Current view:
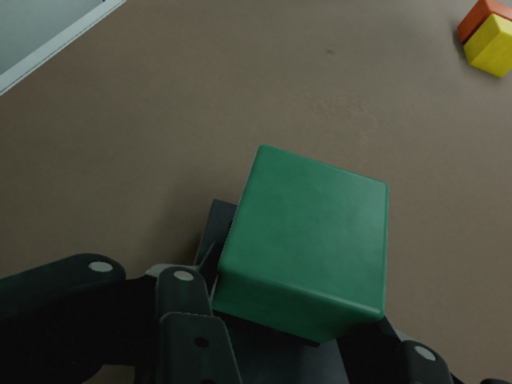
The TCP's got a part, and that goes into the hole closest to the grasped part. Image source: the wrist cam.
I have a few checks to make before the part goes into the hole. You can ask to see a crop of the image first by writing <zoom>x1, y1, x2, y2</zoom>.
<zoom>150, 174, 360, 384</zoom>
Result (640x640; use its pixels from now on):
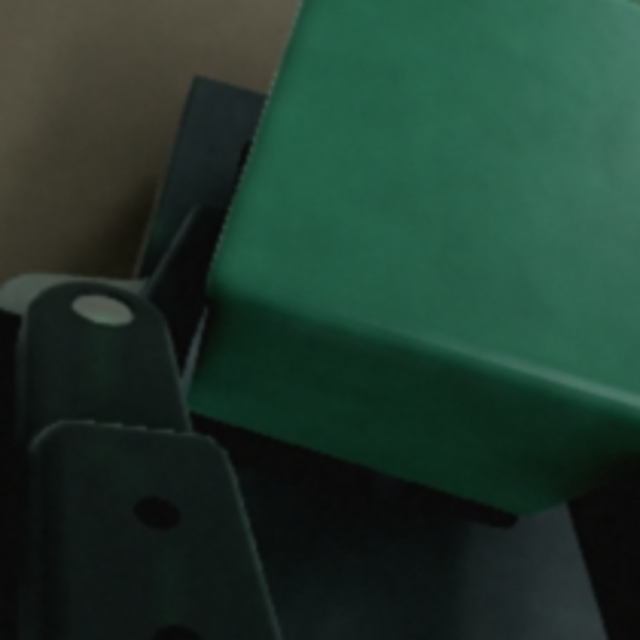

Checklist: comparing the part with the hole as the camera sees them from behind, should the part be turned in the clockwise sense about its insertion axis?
No

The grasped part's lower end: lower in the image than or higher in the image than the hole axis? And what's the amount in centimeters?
Higher, 0.04 cm

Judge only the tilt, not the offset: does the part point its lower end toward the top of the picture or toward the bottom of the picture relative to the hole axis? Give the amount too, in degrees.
Up, 2 degrees

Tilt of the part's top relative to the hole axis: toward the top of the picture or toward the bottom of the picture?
Down

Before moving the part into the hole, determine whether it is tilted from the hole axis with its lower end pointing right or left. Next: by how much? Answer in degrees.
Right, 6 degrees
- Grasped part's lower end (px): [395, 293]
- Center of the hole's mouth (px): [371, 320]
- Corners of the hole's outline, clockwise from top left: [244, 137], [527, 217], [517, 531], [172, 450]
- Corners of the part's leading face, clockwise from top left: [279, 102], [575, 196], [534, 523], [176, 410]
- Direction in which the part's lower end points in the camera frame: [-0.17, 0.53, 0.83]
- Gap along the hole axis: 1.03 cm
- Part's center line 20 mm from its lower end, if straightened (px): [446, 237]
